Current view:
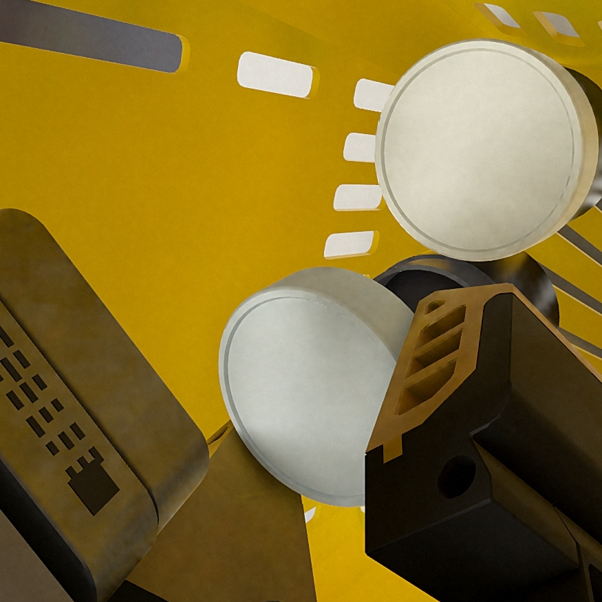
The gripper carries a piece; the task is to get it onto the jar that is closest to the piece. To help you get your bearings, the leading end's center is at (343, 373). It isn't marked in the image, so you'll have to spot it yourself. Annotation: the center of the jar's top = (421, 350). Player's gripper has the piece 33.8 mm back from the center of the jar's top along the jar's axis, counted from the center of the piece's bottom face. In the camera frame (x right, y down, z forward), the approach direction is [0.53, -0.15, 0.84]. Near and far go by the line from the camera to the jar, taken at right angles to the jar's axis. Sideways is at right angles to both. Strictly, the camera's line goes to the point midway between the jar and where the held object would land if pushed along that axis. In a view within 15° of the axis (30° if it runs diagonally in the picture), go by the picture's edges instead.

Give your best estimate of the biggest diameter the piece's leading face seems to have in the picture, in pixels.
228 px

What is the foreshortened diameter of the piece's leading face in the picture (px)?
171 px

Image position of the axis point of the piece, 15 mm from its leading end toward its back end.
(309, 401)

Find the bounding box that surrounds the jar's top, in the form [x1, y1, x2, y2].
[346, 265, 506, 433]

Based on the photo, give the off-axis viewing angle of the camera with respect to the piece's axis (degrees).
40.9 degrees

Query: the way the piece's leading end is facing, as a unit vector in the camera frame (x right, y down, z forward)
[0.53, -0.28, 0.80]

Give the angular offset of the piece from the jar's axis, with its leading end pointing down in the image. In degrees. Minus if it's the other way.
-5.8

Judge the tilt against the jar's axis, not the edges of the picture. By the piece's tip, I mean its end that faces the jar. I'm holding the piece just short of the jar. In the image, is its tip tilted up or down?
Up

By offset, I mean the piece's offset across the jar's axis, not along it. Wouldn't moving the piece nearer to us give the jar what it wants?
Yes

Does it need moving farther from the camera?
No.

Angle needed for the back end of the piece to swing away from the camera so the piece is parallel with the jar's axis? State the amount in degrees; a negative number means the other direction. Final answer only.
-4.6

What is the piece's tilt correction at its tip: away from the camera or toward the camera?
The tip needs 4.6° away from the camera.

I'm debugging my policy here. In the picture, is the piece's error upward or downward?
Upward

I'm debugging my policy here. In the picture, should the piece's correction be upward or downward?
Downward
